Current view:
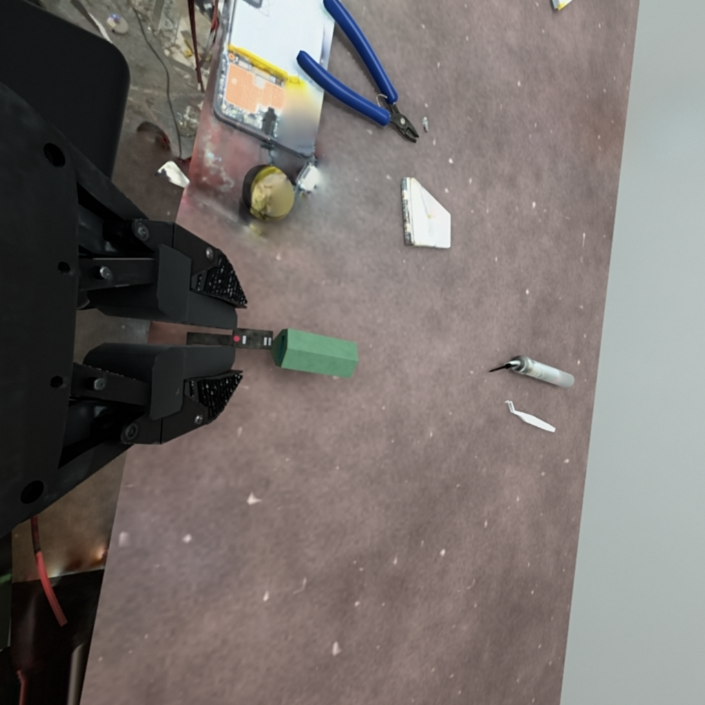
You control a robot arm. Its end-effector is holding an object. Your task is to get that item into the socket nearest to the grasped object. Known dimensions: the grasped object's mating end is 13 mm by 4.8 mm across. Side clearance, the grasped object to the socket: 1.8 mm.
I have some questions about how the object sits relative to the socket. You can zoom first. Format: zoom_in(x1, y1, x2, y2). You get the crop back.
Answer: zoom_in(210, 280, 310, 380)
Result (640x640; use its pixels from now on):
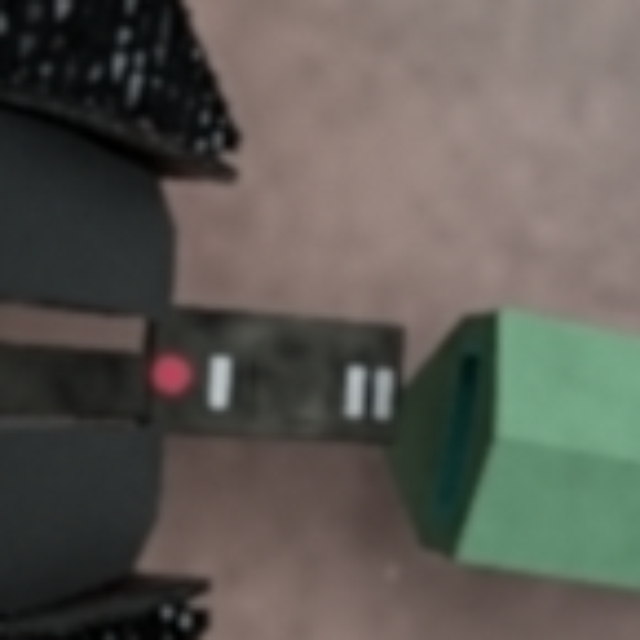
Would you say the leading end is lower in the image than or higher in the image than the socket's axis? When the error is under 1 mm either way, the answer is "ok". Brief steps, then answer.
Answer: Leading end at [396, 384], socket at [458, 432]
Gap along the axis ≈ 4.7 mm
Pushed straight in, it lands at [439, 393]
Its miss has a component of 34.7 px up in the image
Scale that way ≈ 9.43 px/mm
Offset = 34.7 / 9.43 = 3.7 mm
=> higher
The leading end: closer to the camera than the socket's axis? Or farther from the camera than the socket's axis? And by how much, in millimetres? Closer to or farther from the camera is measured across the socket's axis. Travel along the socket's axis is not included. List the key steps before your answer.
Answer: Leading end at [396, 384], socket at [458, 432]
Gap along the axis ≈ 4.7 mm
Pushed straight in, it lands at [439, 393]
Its miss has a component of 26.0 px farther from the camera
Scale that way ≈ 2.28 px/mm
Offset = 26.0 / 2.28 = 11.4 mm
=> farther, 11.4 mm
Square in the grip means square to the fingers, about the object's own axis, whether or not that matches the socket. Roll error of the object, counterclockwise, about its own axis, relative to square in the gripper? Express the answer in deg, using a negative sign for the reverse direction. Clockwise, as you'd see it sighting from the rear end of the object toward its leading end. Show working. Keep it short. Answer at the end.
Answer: Across its leading end, its midline runs from [392, 445] to [401, 324]
Square in the fingers, that would run from [393, 445] to [400, 324]
So it's rolled about 2° clockwise
=> -2
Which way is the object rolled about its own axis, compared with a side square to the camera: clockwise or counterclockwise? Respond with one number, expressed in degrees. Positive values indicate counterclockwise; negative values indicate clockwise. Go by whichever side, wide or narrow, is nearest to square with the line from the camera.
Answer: -2
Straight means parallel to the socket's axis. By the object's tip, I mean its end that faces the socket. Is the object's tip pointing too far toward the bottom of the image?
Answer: No
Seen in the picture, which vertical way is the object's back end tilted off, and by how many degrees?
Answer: Down, 7°
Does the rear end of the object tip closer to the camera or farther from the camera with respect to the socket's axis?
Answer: closer
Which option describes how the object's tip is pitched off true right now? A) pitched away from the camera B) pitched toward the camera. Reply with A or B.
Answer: A
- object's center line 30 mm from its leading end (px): [102, 364]
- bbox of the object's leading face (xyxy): [386, 324, 407, 445]
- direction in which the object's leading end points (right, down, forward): [0.82, 0.05, 0.58]
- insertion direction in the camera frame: [0.87, 0.17, 0.45]
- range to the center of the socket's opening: 20.8 cm
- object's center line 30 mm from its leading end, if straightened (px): [100, 328]
